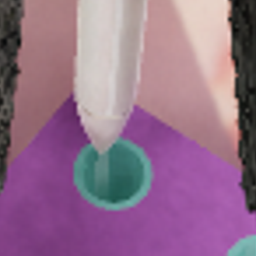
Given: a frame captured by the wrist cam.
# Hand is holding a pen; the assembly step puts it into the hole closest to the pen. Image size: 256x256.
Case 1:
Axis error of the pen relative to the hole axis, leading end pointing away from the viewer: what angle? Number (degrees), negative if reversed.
-1

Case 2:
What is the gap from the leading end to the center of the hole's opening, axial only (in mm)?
8.4 mm

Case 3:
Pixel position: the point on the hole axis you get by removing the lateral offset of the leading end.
(114, 148)

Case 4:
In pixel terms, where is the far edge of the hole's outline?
(114, 143)

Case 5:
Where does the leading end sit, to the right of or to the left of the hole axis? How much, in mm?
left, 2.3 mm

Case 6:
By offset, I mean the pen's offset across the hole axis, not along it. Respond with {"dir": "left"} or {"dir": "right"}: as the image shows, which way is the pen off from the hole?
{"dir": "left"}

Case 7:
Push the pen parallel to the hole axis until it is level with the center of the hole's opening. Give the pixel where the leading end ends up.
(100, 174)

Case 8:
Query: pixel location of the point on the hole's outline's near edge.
(111, 203)

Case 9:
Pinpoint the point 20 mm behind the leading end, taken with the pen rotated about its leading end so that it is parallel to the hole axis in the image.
(104, 84)

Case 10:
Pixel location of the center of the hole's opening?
(112, 172)

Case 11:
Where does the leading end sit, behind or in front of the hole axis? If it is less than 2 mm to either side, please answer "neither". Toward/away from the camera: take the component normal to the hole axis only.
neither

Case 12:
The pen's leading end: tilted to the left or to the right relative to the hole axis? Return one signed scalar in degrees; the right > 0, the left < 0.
-1

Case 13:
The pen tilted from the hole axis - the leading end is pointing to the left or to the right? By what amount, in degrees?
left, 1 deg

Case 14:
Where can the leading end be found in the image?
(101, 149)

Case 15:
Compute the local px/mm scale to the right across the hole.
5.5
